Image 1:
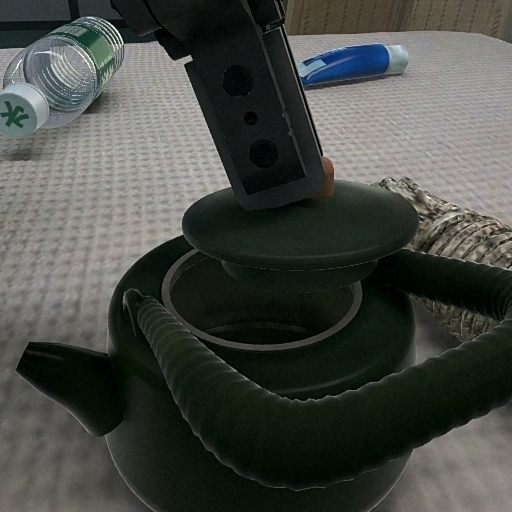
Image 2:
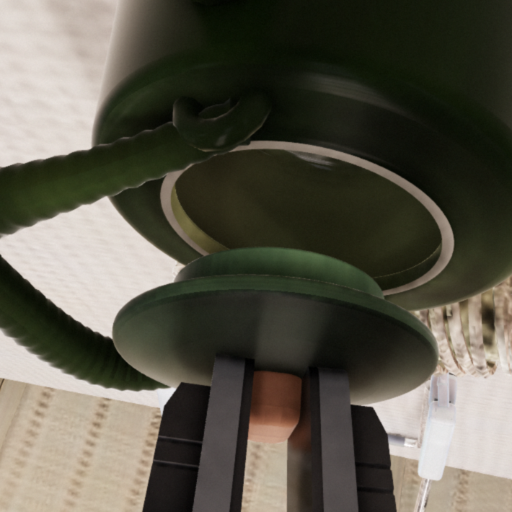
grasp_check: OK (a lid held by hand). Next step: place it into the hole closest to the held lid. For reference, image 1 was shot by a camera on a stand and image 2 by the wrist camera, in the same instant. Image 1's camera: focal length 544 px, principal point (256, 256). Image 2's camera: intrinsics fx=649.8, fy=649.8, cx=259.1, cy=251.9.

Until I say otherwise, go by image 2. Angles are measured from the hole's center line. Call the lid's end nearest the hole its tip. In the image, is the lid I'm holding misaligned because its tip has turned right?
No

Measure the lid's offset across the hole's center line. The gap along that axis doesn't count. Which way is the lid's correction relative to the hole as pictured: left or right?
Right

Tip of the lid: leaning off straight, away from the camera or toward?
Away

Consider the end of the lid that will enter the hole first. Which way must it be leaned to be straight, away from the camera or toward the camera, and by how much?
Toward the camera, 3°

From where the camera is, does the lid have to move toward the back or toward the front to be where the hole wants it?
front
